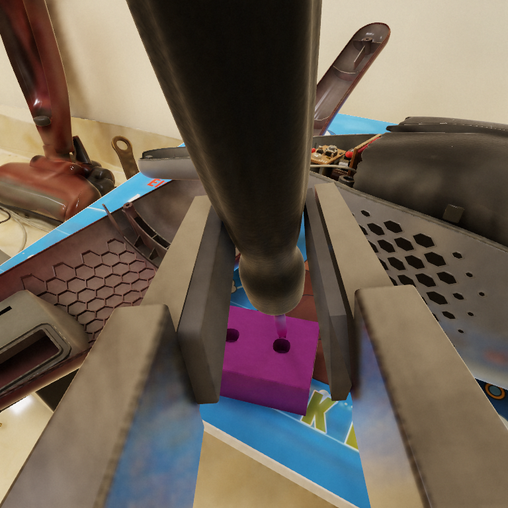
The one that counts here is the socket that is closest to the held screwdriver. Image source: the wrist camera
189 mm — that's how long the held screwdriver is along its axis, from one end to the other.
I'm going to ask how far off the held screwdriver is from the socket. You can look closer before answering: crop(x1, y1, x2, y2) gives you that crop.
crop(220, 280, 320, 380)
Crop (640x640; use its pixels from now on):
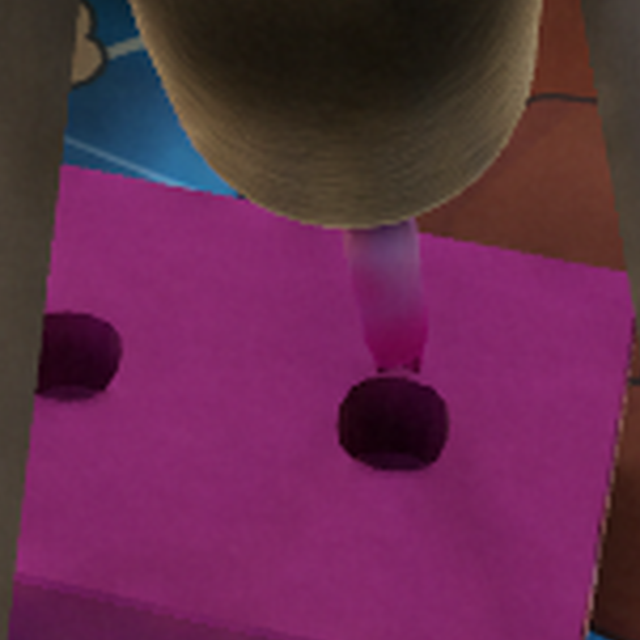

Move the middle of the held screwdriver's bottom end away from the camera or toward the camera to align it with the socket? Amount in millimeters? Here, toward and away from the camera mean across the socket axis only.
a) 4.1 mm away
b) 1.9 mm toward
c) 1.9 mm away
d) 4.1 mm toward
b

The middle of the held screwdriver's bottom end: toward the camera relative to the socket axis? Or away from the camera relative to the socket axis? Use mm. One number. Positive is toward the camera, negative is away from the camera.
-1.9

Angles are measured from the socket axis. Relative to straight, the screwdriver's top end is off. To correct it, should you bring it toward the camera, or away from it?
away

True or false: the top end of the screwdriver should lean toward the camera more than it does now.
False

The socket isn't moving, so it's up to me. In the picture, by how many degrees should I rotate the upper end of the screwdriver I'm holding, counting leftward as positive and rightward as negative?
-3°

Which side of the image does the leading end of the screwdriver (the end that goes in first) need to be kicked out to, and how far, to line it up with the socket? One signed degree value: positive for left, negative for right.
3°

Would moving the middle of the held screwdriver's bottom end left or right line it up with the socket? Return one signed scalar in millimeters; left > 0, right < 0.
+0.3
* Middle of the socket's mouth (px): x=393, y=423
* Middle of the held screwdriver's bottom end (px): x=400, y=362
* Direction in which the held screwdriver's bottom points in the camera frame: [0.10, 0.40, 0.91]
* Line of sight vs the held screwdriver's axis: 12 deg
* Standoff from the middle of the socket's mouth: 5.3 mm
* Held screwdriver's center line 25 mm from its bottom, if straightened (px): x=412, y=147
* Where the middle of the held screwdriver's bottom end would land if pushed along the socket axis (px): x=398, y=403
